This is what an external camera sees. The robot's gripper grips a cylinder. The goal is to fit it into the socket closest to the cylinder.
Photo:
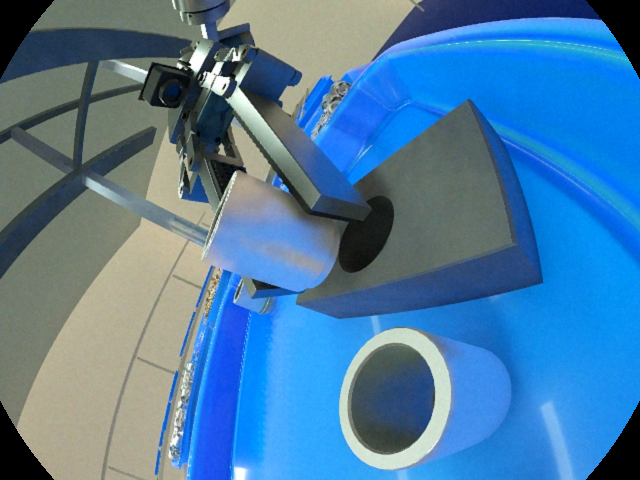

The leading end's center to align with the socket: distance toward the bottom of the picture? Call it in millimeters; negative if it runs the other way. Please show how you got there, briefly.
Leading end at (318,253), socket at (363,232)
Gap along the axis ≈ 11.7 mm
Pushed straight in, it lands at (349,268)
Its miss has a component of 38.1 px toward the bottom of the picture
Scale that way ≈ 3.15 px/mm
Offset = 38.1 / 3.15 = 12.1 mm
Final answer: -12.1
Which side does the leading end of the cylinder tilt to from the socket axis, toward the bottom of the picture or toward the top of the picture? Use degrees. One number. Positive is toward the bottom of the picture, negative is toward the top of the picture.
-3
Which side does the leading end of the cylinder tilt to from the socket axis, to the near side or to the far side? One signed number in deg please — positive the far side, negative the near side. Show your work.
If it were straight, the cylinder would be seen about 68° from end-on
It's seen about 62° from end-on
Its rear end leans 68 - 62 = 6° to the near side, so its leading end points to the far side
Final answer: 6
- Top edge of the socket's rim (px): (381,195)
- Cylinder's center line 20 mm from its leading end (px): (255,229)
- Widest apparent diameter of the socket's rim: 85 px
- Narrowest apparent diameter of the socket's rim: 42 px
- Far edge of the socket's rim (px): (346,226)
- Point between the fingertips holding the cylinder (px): (305,248)
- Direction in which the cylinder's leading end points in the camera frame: [0.82, 0.34, 0.46]
